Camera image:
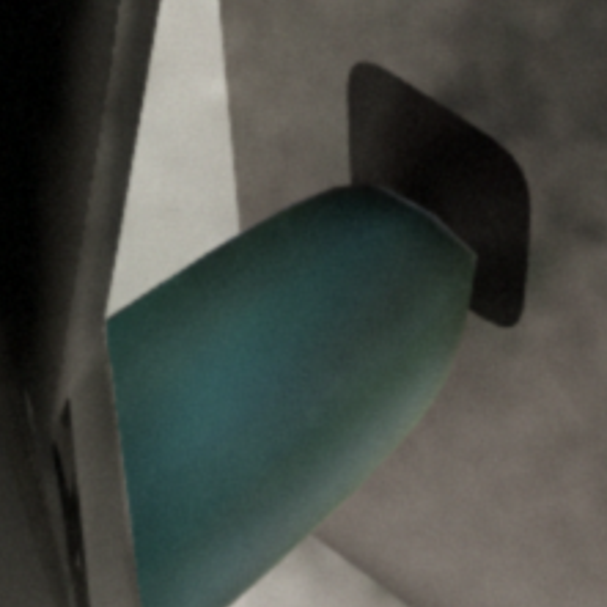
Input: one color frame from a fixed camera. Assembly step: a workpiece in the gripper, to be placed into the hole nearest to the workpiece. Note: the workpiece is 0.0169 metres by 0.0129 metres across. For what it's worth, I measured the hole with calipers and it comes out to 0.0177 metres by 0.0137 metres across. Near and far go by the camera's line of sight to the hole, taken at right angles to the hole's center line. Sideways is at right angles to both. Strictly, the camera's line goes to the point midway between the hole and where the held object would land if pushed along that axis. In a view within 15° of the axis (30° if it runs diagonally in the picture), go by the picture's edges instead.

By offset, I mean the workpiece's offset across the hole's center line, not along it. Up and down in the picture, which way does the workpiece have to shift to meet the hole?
Up
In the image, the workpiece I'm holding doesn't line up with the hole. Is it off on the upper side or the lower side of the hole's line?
lower
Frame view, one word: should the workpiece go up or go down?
up
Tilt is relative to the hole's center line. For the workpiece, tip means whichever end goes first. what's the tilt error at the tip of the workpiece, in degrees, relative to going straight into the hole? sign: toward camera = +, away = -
-8.9°
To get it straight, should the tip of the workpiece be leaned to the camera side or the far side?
Lean it 8.9° to the camera side.
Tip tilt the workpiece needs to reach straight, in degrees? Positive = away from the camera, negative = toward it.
-8.9°
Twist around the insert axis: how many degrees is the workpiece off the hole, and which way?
3.5°, clockwise
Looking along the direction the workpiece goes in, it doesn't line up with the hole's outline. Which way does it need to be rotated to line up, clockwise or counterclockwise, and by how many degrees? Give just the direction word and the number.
counterclockwise 3.5
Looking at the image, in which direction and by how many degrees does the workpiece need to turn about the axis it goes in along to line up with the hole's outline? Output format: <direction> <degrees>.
counterclockwise 3.5
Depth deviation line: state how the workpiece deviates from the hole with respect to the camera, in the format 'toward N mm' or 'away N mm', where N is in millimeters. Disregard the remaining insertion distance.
away 5.4 mm
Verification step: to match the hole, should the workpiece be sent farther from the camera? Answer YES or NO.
NO
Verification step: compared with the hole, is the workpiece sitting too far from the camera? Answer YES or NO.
YES
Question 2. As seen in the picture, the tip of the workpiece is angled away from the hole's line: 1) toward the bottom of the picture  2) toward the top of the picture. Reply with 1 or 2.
1
